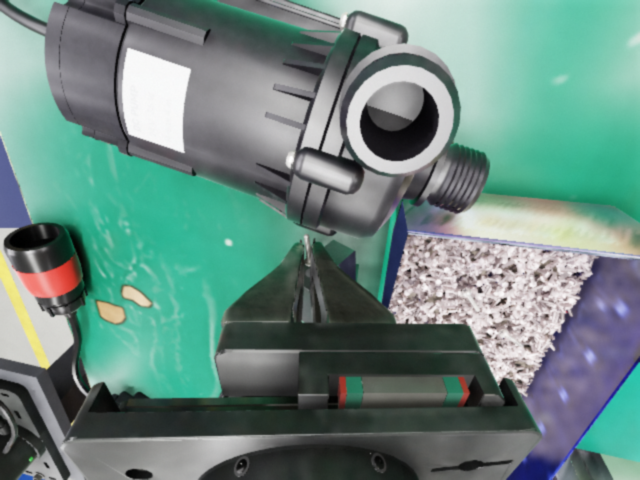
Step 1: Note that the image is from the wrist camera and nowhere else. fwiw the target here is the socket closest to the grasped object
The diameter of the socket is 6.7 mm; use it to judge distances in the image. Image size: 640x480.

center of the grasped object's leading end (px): (310, 263)
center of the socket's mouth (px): (311, 272)
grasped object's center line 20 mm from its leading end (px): (306, 234)
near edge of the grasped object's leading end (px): (310, 268)
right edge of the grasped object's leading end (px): (316, 263)
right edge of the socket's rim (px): (318, 271)
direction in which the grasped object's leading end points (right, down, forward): [0.08, 0.75, 0.66]
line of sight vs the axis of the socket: 44°
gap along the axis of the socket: 2.4 mm
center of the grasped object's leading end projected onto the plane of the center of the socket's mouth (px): (310, 267)
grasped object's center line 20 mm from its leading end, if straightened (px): (306, 233)

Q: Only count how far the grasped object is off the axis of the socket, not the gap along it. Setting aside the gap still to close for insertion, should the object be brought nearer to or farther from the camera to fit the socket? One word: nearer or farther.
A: nearer
